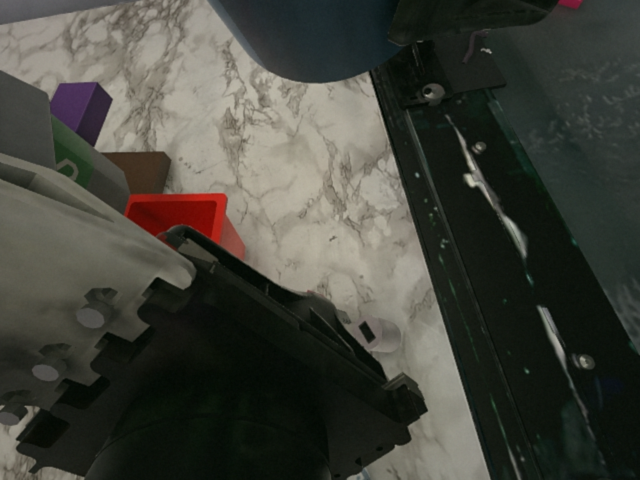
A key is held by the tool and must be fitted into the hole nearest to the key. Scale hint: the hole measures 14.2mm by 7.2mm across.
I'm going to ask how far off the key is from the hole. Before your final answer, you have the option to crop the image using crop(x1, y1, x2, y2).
crop(320, 280, 420, 380)
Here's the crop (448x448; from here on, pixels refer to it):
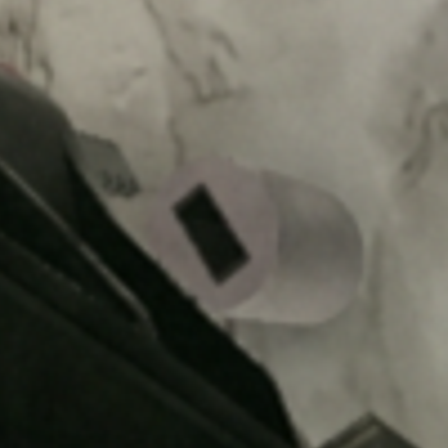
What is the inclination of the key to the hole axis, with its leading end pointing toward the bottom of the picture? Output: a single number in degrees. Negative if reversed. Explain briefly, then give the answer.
Leading end at (131, 173)
10 mm back along its center line: (99, 164)
If it were straight, that would be at (98, 164)
The difference has a component of 0.5 px toward the top of the picture
At about 6.36 px/mm, that's 0.5 / 6.36 = 0.1 mm
Its back end leans asin(0.1 / 10) = 1° that way, so its leading end points toward the bottom of the picture
Answer: +1
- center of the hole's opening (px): (209, 232)
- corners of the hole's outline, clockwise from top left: (176, 211), (204, 188), (245, 254), (215, 279)
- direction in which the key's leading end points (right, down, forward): [0.59, 0.35, 0.73]
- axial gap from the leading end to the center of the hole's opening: 27.2 mm
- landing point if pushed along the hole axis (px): (209, 193)
